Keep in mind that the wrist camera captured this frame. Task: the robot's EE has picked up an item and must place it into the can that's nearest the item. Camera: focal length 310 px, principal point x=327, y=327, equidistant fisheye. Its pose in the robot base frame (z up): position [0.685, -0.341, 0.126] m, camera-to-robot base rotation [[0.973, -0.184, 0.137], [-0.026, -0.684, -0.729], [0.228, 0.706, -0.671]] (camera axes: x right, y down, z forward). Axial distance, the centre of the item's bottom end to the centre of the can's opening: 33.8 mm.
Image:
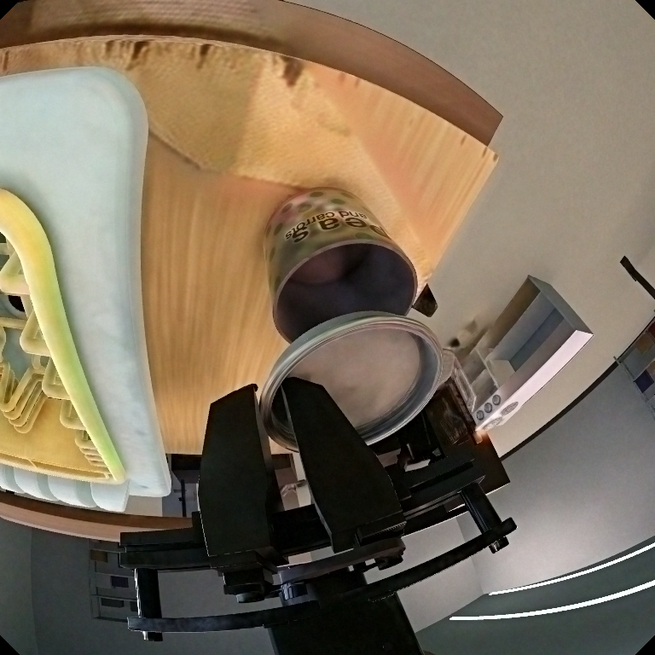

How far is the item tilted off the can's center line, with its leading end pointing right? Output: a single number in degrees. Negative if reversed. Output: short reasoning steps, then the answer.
Leading end at x=350, y=381
10 mm back along its center line: x=360, y=402
If it were straight, that would be at x=358, y=406
The difference has a component of 3.2 px right
At about 3.05 px/mm, that's 3.2 / 3.05 = 1.0 mm
Its back end leans asin(1.0 / 10) = 6° that way, so its leading end points left
=> -6
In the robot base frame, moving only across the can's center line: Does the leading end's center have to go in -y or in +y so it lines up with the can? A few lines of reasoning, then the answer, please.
Move right ≈ 9.4 mm, along [0.97, 0.25, 0.00]
Move away from the camera ≈ -0.9 mm, along [0.25, -0.97, 0.00]
y: 9.4 × 0.25 + -0.9 × -0.97 = 3.2 mm
=> +y
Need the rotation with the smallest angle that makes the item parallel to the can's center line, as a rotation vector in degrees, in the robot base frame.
[9, -4, 0]
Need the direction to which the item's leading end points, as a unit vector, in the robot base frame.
[-0.07, -0.16, -0.98]
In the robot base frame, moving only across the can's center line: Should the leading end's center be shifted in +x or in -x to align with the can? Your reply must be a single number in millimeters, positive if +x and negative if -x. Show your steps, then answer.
Move right ≈ 9.4 mm, along [0.97, 0.25, 0.00]
Move away from the camera ≈ -0.9 mm, along [0.25, -0.97, 0.00]
x: 9.4 × 0.97 + -0.9 × 0.25 = 8.9 mm
=> 8.9
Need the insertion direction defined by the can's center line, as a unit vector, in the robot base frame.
[0.00, 0.00, -1.00]
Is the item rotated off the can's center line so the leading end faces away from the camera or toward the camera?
Away
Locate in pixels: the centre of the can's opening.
x=348, y=306
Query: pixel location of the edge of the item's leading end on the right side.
x=423, y=346
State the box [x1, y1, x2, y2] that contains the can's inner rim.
[277, 244, 414, 353]
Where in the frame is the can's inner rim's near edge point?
x=329, y=249
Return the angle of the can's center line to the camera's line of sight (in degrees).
46
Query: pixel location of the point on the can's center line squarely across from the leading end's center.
x=375, y=371
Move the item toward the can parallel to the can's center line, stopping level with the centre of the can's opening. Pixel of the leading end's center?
x=327, y=315
